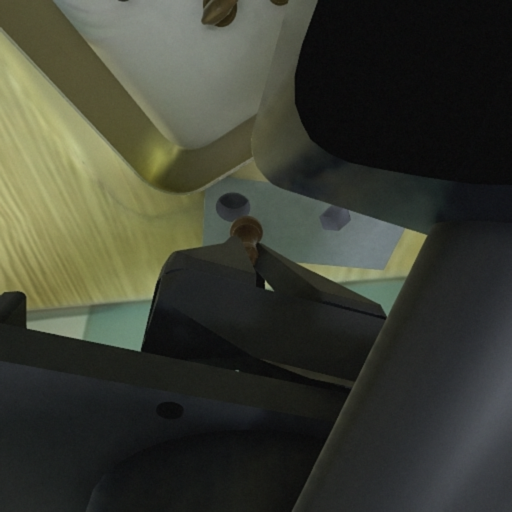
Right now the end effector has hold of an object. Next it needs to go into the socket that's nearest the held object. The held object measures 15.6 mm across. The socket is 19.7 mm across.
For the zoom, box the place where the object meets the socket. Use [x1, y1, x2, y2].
[170, 140, 350, 320]
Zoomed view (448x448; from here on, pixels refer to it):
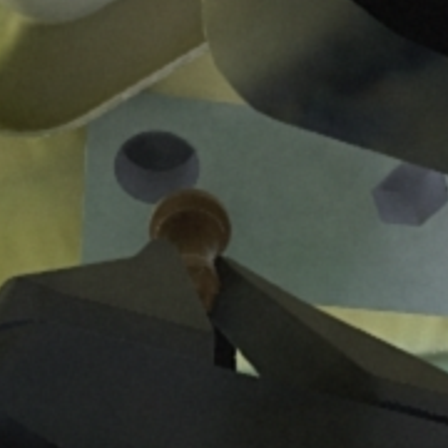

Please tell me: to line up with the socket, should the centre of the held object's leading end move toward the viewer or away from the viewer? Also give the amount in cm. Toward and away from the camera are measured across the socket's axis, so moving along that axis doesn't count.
0.9 cm away

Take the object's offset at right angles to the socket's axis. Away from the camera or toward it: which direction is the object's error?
Toward the camera.

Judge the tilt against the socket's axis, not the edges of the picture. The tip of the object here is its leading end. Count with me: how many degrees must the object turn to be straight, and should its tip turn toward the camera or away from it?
8 degrees, toward the camera.

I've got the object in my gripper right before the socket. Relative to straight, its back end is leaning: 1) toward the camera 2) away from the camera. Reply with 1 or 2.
1

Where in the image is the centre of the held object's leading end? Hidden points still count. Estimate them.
(190, 223)

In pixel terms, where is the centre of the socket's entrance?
(157, 168)

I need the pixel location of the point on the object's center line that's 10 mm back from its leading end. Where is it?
(190, 250)

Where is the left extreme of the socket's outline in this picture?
(113, 168)

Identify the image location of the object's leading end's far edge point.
(189, 259)

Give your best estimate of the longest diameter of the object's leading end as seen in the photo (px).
81

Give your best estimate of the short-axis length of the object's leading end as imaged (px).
71

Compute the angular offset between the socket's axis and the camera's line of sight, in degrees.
32

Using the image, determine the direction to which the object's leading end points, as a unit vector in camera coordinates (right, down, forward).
[-0.02, -0.53, 0.84]

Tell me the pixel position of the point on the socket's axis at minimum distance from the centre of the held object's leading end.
(153, 262)

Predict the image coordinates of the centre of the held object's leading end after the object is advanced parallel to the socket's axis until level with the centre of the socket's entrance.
(188, 133)
